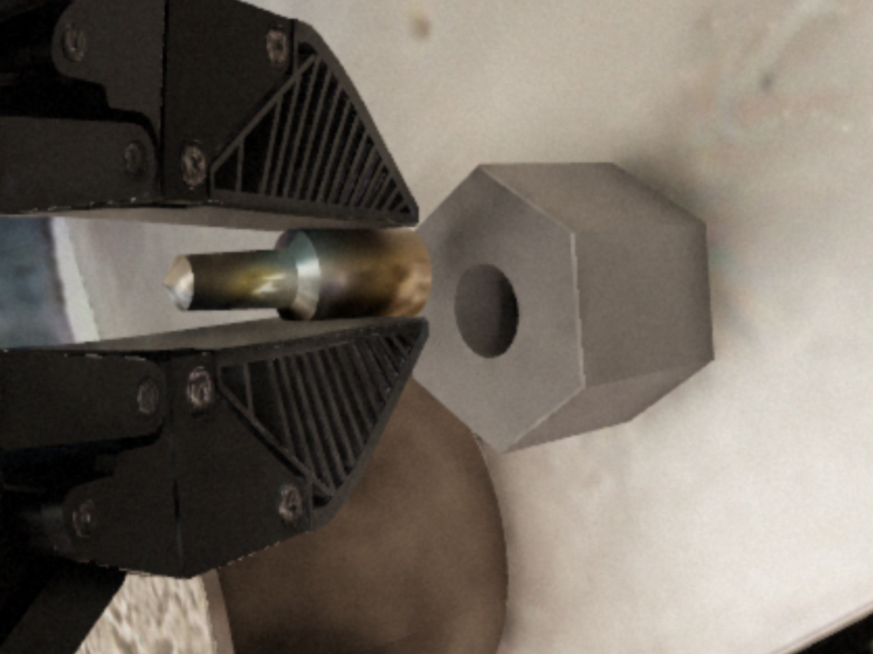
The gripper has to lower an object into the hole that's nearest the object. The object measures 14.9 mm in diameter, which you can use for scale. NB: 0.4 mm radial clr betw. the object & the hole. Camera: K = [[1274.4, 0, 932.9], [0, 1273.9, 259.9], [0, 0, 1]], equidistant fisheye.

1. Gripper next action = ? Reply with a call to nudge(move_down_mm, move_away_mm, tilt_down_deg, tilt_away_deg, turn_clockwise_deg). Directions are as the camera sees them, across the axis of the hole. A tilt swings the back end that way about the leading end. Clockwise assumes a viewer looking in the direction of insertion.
nudge(7.6, -7.5, 2, -2, 0)
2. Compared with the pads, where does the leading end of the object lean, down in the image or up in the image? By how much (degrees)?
1° up
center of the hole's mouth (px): (485, 310)
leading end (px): (403, 273)
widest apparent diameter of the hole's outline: 95 px
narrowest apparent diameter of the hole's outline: 63 px
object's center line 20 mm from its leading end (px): (302, 277)
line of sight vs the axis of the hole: 47°
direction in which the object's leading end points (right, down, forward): [0.48, -0.03, 0.88]
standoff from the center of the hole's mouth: 11 mm
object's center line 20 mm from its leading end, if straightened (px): (305, 282)
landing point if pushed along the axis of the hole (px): (451, 268)
